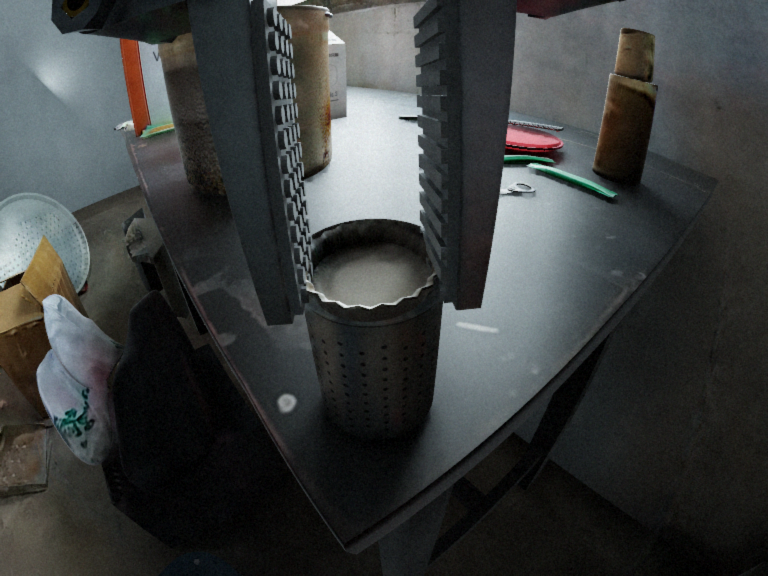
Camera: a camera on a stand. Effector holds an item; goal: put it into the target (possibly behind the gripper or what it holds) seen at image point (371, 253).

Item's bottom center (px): [370, 280]
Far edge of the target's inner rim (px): [369, 220]
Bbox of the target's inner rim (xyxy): [293, 220, 448, 300]
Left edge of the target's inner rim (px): [294, 257]
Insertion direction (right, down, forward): [0.02, 0.81, 0.59]
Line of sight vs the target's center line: 59°
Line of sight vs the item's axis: 50°
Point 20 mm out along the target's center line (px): [367, 173]
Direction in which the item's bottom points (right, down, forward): [0.03, 0.75, 0.66]
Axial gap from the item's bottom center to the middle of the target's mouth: 1.3 mm
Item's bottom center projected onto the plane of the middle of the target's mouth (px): [370, 285]
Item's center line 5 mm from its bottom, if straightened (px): [369, 260]
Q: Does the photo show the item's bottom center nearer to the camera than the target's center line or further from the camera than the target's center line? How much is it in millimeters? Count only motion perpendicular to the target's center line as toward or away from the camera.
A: Nearer, 13.1 mm
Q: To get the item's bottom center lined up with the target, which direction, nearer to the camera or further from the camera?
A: Further
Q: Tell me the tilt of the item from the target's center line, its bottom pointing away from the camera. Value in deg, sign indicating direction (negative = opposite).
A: 5
